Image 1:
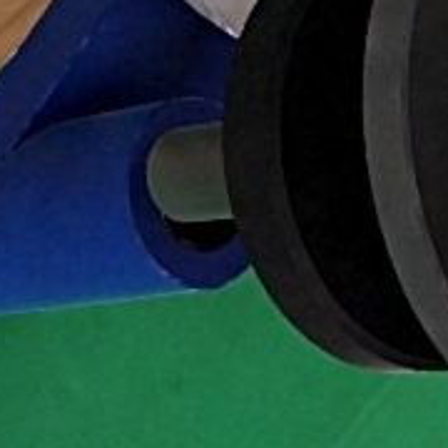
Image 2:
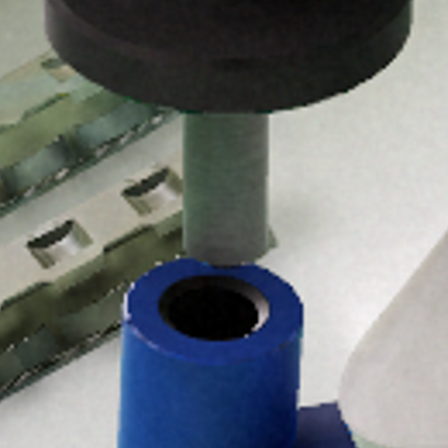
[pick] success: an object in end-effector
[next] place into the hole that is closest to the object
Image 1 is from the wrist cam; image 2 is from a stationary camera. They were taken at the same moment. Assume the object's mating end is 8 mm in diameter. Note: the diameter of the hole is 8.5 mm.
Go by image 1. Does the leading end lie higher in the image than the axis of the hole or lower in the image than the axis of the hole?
Higher
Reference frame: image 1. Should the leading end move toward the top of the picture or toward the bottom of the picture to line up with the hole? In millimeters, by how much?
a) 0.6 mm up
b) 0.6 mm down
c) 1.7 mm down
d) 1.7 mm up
c
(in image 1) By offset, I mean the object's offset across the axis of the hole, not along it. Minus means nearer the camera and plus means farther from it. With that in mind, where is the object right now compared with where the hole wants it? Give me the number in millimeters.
-5.1 mm
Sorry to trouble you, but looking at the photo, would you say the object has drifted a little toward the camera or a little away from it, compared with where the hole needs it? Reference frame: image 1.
toward
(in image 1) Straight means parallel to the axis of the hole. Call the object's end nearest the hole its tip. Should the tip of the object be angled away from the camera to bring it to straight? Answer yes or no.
no
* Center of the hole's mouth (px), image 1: [201, 192]
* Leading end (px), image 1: [178, 175]
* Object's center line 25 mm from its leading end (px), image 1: [386, 150]
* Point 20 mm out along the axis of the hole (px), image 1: [366, 171]
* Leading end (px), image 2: [224, 249]
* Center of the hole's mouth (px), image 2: [214, 309]
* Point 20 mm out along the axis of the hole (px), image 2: [219, 132]
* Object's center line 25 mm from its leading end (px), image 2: [226, 22]
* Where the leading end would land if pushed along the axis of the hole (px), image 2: [224, 276]
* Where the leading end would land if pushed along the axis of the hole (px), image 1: [154, 178]
